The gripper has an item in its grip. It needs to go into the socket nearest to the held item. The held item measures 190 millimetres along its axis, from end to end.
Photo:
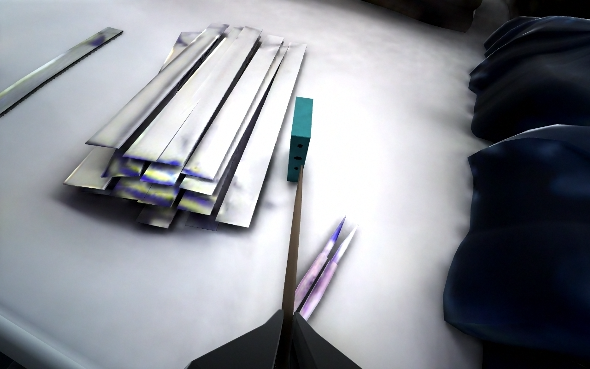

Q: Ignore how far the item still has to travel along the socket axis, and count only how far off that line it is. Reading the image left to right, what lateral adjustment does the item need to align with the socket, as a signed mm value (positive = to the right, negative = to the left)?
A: -3.9 mm

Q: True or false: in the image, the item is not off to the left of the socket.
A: True

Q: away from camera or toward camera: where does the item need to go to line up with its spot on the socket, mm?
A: toward camera, 3.5 mm

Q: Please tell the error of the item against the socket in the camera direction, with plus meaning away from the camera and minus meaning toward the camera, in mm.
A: +3.5 mm

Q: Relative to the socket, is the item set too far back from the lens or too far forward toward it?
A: Too far back from the lens, 3.5 mm.
